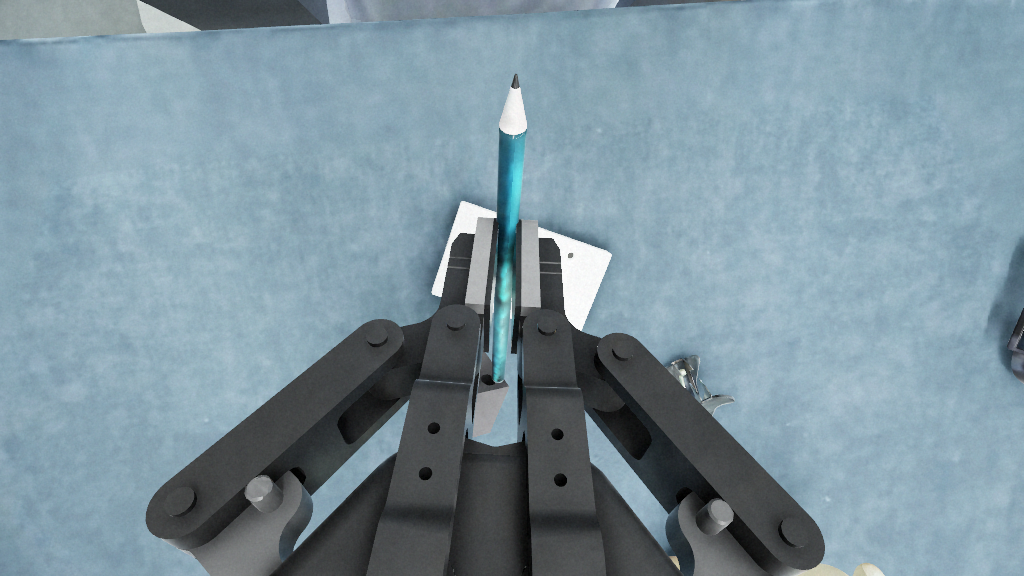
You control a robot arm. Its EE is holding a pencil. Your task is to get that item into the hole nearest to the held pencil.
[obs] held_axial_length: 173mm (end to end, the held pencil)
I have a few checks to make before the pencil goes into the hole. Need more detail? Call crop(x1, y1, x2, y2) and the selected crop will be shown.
crop(450, 310, 550, 410)
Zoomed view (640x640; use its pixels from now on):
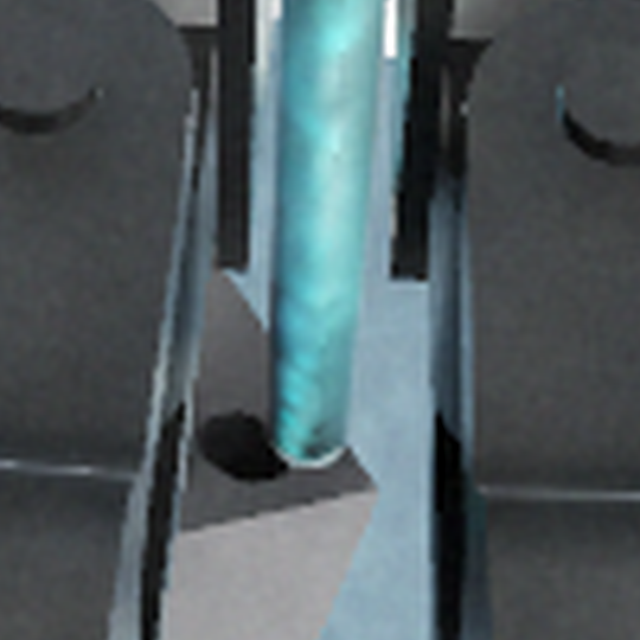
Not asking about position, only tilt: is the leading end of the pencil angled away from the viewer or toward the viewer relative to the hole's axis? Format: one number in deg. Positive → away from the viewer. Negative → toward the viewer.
+27
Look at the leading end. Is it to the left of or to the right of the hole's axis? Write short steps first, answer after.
Leading end at [307, 433], hole at [244, 447]
Gap along the axis ≈ 2.3 mm
Pushed straight in, it lands at [299, 453]
Its miss has a component of 53.3 px to the right
Scale that way ≈ 12.26 px/mm
Offset = 53.3 / 12.26 = 4.3 mm
=> right
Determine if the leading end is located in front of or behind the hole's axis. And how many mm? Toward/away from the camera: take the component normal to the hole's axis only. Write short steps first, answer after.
Leading end at [307, 433], hole at [244, 447]
Gap along the axis ≈ 2.3 mm
Pushed straight in, it lands at [299, 453]
Its miss has a component of 14.3 px away from the viewer
Scale that way ≈ 8.26 px/mm
Offset = 14.3 / 8.26 = 1.7 mm
=> 1.7 mm behind
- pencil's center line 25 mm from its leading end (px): [315, 303]
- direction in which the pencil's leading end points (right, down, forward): [-0.05, 0.54, 0.84]
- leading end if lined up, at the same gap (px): [252, 426]
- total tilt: 28 degrees
